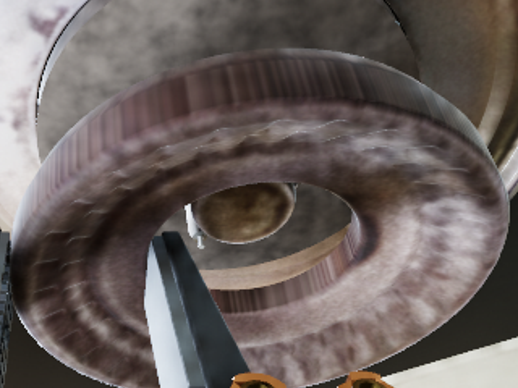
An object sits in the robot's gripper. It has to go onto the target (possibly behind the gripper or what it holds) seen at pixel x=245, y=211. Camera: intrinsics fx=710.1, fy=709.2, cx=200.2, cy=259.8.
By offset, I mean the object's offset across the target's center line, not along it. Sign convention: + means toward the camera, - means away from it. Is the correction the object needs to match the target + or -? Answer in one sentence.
The correction is +.

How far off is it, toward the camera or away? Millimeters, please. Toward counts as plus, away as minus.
-2.5 mm

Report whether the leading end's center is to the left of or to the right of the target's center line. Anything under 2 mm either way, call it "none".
none

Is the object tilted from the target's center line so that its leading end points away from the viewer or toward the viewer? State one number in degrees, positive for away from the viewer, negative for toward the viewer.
-5

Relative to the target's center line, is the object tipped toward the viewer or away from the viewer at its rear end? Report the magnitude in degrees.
away, 5°
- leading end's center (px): [249, 231]
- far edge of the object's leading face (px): [271, 337]
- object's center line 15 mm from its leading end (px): [258, 277]
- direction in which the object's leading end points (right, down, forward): [-0.11, -0.80, 0.59]
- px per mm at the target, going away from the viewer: 2.6
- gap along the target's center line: 5.2 mm
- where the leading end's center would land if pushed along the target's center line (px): [246, 217]
